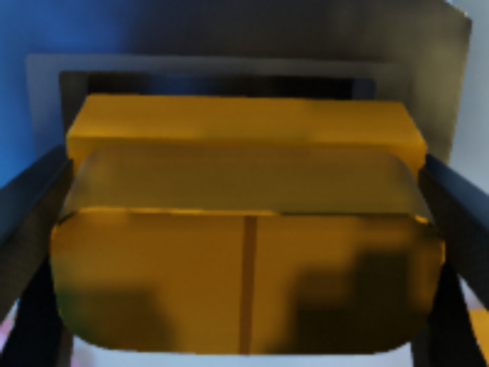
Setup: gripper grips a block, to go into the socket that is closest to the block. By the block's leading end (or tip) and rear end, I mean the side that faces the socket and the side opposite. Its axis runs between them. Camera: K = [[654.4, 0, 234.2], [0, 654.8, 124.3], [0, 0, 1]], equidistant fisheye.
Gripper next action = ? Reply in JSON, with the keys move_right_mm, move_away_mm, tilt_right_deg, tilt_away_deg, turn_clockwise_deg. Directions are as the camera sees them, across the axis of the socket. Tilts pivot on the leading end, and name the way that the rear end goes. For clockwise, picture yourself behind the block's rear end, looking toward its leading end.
{"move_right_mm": -6.0, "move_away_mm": -2.9, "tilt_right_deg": -1, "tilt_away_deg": 1, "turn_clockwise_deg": 0}

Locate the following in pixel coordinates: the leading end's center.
[243, 167]

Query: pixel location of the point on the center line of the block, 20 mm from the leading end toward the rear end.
[245, 221]

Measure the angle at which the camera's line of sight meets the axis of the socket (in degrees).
27

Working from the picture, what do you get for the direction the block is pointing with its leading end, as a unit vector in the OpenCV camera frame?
[0.00, -0.42, 0.91]

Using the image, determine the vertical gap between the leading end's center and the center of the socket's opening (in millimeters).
3

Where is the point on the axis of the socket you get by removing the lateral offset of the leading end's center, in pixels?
[214, 153]

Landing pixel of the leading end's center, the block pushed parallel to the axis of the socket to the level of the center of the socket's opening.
[243, 160]
